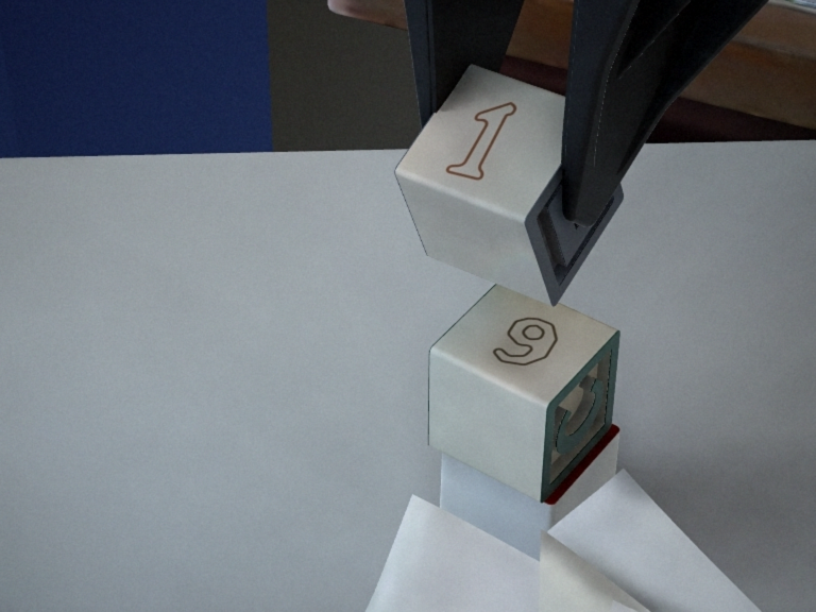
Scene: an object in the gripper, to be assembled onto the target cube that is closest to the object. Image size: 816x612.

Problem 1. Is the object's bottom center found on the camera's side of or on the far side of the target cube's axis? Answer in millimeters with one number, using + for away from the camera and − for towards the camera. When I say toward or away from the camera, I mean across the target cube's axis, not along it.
0.9
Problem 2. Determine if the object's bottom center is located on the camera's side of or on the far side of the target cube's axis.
far side
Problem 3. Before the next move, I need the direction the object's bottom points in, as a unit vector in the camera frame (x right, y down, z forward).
[0.22, 0.53, 0.82]
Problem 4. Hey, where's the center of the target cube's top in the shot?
[525, 338]
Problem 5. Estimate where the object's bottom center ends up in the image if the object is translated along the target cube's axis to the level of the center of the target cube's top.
[519, 335]
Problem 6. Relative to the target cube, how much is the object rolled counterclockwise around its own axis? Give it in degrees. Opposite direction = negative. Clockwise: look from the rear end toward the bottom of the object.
1
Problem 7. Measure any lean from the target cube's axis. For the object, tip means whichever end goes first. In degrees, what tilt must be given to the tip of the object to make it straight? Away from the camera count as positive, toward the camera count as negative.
-16°
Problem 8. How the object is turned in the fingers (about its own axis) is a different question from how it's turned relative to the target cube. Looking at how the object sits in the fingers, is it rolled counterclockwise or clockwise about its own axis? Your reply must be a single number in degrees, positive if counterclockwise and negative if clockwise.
2
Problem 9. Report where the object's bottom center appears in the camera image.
[526, 228]
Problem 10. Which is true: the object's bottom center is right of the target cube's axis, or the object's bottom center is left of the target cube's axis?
left
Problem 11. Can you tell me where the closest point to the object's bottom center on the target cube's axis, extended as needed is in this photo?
[532, 231]
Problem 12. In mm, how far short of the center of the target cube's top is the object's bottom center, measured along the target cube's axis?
29.9 mm
